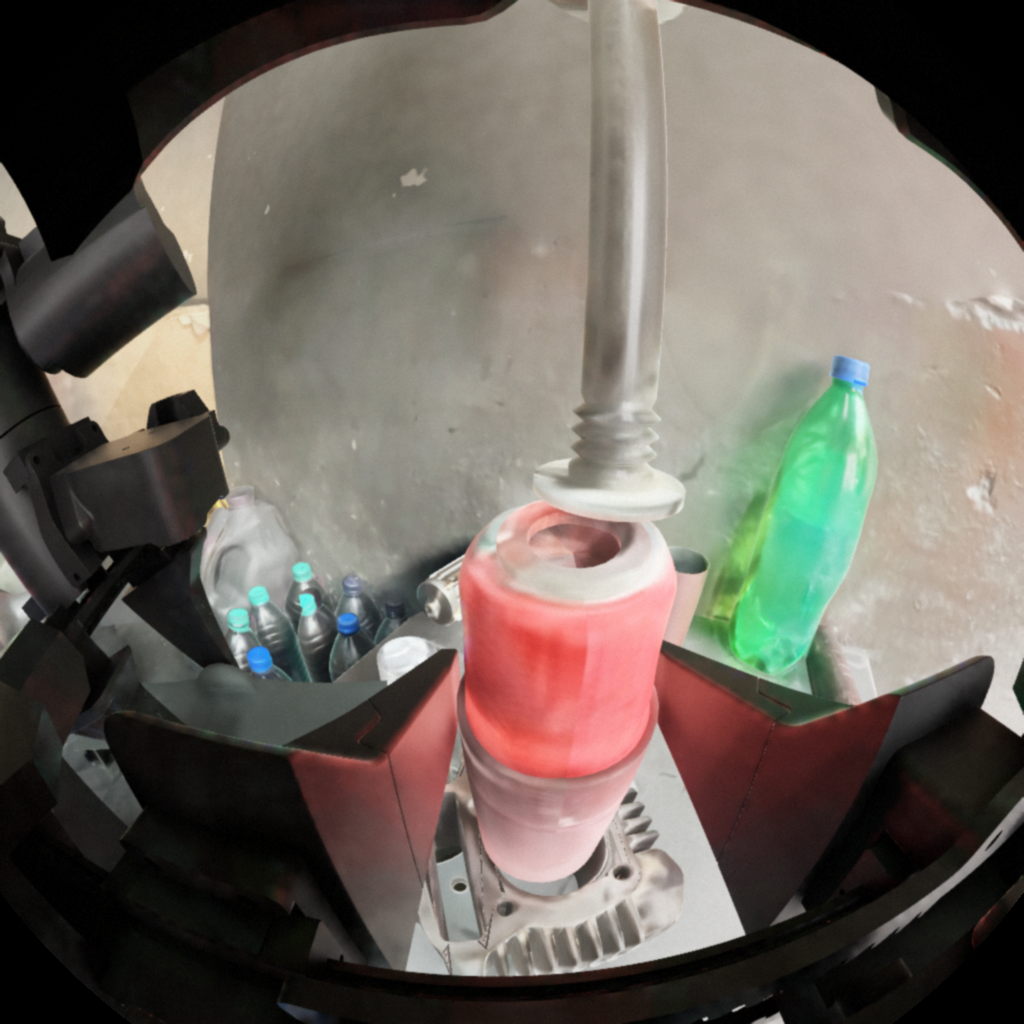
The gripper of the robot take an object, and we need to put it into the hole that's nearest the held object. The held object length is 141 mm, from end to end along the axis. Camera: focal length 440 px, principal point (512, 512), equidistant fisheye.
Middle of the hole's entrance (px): (549, 846)
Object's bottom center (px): (539, 829)
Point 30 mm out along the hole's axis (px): (557, 818)
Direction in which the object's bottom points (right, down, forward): [0.00, 0.87, 0.50]
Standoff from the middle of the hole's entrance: 18.1 mm
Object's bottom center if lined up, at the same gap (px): (554, 830)
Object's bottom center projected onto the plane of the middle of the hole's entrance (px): (536, 845)

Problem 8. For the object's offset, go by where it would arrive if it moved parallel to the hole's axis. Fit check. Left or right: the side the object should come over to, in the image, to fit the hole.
Right

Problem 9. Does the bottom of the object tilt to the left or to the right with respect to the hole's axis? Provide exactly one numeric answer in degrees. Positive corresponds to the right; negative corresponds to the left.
+1.1

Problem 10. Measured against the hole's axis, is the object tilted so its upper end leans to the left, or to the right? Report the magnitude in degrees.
Left, 1.1°

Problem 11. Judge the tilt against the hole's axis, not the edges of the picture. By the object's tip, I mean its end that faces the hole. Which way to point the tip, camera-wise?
Toward the camera.

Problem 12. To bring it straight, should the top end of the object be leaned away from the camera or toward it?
Lean it 5.9 degrees away from the camera.
